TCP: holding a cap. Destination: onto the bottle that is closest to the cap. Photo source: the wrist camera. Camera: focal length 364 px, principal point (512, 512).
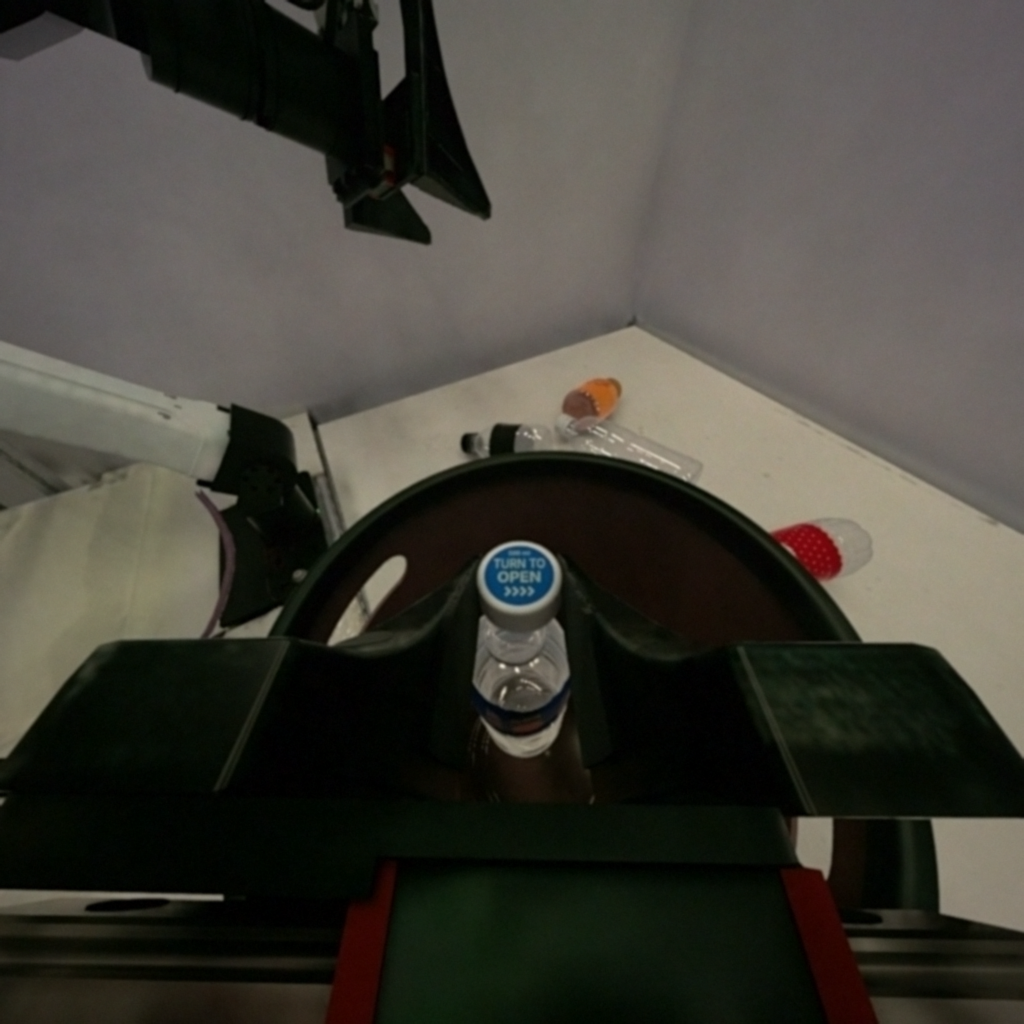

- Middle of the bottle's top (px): (513, 618)
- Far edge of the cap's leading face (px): (516, 561)
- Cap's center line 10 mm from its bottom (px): (519, 581)
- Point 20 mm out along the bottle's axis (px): (511, 598)
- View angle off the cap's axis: 29°
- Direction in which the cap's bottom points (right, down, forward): [0.04, 0.67, 0.74]
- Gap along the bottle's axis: 30.1 mm
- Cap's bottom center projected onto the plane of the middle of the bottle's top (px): (522, 626)
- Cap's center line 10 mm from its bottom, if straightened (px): (519, 581)
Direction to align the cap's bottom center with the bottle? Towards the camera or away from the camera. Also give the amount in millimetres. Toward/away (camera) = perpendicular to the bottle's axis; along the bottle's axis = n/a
4.2 mm away
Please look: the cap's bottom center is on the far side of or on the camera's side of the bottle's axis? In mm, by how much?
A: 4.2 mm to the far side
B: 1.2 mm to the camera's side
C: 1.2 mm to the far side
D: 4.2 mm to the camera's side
D
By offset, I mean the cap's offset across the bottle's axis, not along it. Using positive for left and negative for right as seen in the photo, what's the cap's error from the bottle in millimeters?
-3.7 mm
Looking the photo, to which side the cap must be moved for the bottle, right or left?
Left
